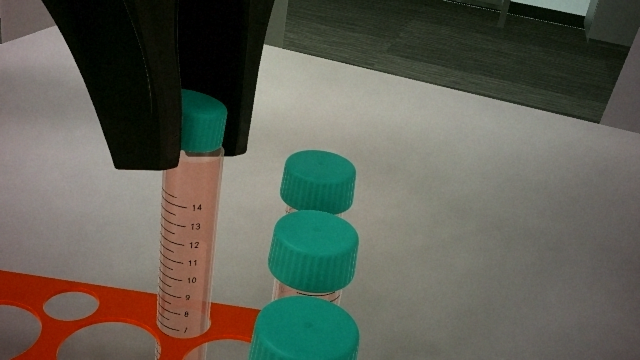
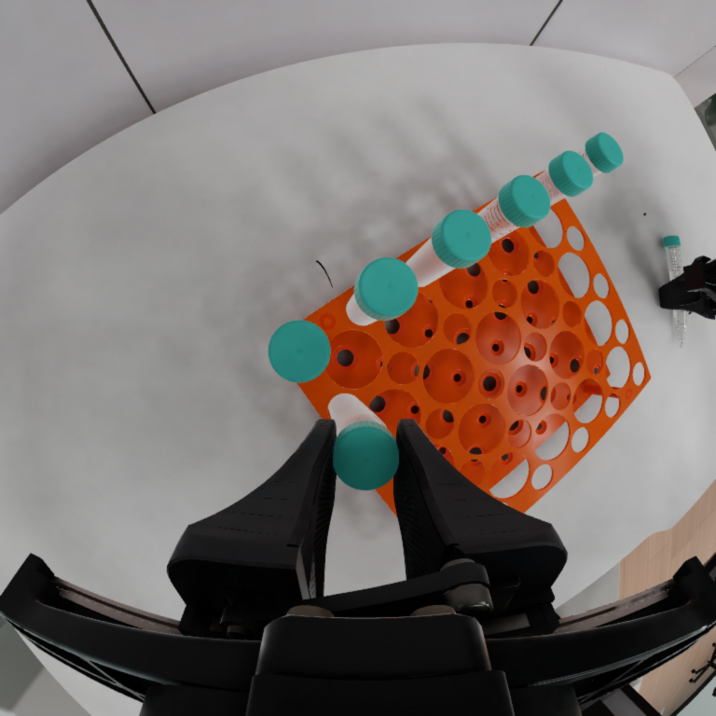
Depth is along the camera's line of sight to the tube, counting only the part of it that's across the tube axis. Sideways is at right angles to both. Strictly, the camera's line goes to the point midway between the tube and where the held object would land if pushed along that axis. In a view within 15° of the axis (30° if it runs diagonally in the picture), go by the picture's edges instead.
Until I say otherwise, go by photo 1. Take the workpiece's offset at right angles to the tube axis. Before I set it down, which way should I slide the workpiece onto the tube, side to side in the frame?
Right
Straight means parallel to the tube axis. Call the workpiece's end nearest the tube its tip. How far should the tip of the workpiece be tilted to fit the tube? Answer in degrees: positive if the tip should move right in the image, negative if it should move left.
+7°
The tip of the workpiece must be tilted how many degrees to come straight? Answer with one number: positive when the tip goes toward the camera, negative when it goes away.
-2°
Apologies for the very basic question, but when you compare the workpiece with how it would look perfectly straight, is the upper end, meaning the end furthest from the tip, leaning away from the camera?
Yes
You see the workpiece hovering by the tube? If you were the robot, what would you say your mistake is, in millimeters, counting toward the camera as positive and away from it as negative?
-2.8 mm
